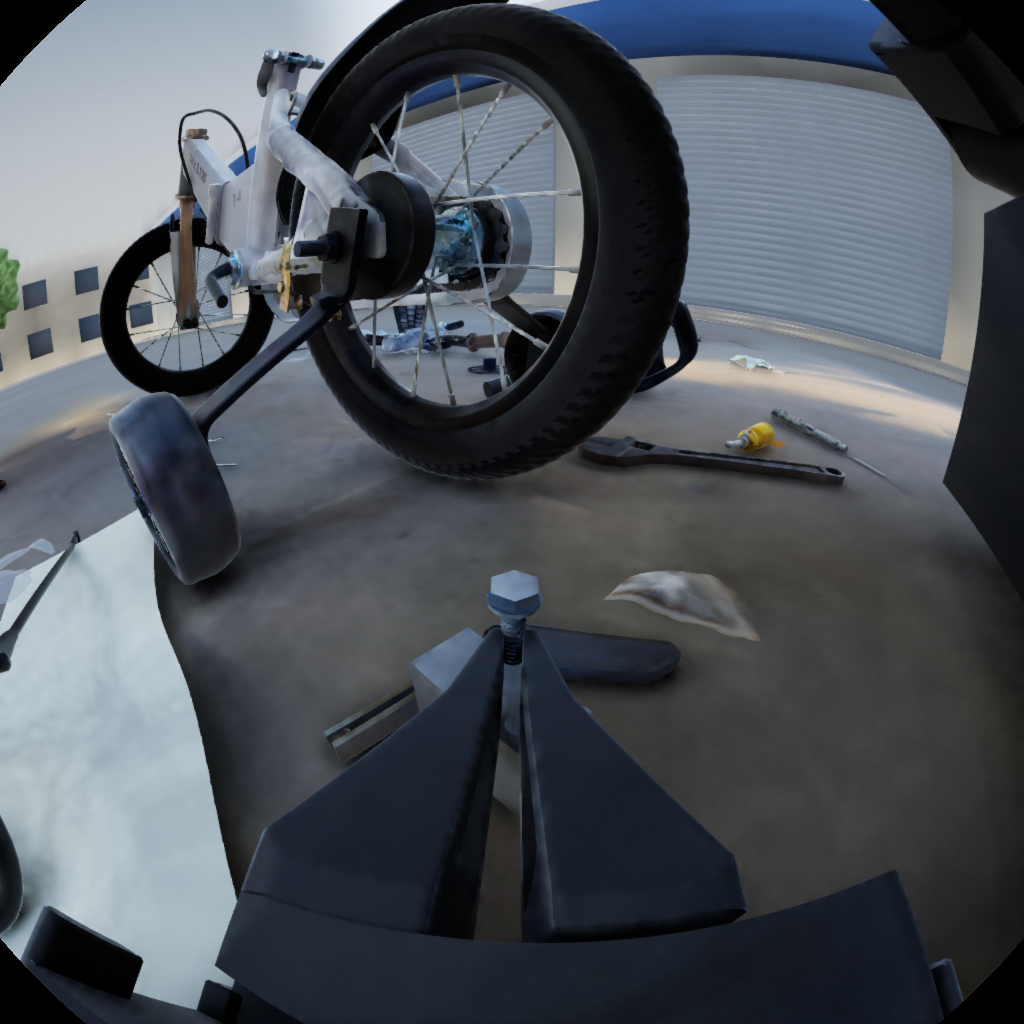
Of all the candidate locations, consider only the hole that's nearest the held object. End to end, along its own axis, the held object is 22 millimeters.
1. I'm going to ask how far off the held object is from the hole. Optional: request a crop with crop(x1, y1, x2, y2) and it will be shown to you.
crop(380, 540, 630, 790)
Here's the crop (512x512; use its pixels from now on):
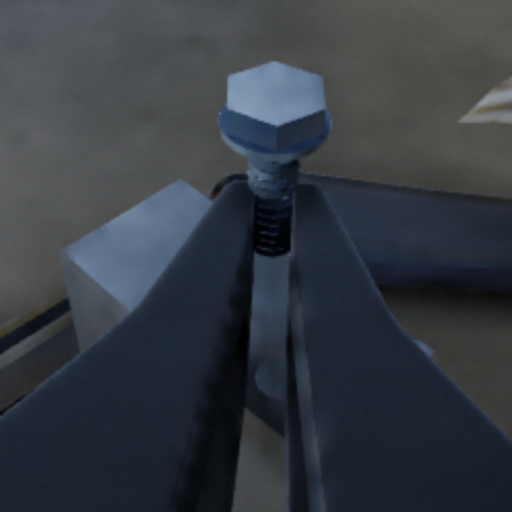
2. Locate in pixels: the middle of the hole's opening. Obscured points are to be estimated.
[282, 377]
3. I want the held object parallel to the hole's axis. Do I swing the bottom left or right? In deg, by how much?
1 degree right
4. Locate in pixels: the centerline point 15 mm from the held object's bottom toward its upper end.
[274, 141]
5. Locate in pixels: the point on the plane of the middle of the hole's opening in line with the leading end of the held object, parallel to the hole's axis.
[271, 328]
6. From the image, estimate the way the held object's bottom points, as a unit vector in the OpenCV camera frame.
[-0.02, 0.89, 0.45]
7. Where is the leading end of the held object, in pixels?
[271, 239]
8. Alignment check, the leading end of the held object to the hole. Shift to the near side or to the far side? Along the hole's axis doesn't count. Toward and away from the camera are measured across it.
near side
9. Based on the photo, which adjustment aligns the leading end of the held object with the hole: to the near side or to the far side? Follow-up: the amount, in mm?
8 mm to the near side
